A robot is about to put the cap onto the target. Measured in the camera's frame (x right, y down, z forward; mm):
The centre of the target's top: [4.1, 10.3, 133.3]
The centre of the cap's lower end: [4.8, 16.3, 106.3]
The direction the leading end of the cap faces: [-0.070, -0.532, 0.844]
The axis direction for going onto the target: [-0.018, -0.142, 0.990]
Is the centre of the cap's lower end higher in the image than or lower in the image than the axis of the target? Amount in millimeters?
2.0 mm lower
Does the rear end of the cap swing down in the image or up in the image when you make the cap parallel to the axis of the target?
Up
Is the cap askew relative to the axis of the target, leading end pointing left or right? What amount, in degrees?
3° left
